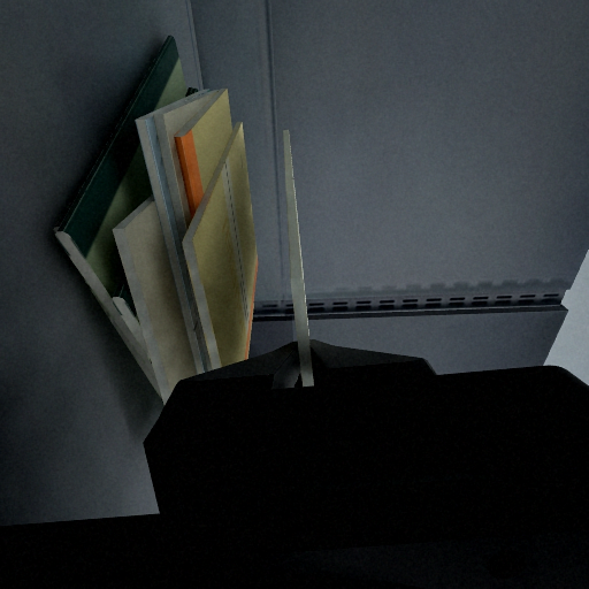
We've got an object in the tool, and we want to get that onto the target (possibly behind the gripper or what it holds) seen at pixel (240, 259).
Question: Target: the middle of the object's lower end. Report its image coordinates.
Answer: (296, 278)
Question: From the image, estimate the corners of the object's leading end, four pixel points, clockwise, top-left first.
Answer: (282, 130), (298, 278), (313, 475), (290, 278)
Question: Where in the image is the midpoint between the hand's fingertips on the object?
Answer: (305, 356)
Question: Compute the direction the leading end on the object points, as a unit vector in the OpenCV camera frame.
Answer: [-1.00, 0.09, 0.03]
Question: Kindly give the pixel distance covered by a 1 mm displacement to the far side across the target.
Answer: 0.3
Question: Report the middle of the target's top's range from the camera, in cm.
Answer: 19.9 cm
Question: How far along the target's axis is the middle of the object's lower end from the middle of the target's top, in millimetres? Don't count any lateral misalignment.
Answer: 28.6 mm
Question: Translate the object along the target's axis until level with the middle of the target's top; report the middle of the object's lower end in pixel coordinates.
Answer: (238, 280)
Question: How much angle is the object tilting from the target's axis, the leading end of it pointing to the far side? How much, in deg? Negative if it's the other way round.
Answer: +0.8
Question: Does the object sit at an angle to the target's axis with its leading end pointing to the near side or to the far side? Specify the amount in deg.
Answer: 0.8 degrees to the far side
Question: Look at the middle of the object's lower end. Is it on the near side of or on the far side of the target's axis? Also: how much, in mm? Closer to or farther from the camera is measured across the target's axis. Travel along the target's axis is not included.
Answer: Unclear from this view: somewhere between 19.0 mm to the near side and 2.0 mm to the near side. A closer look or another angle would help.
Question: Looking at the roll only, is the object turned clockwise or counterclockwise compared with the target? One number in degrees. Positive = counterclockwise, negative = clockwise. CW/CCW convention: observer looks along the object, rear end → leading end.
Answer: +0.4
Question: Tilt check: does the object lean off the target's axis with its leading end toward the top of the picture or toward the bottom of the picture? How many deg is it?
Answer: 3.3 degrees down
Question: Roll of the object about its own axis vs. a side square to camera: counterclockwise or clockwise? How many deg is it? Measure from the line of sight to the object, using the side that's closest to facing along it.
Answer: 35.2 degrees counterclockwise
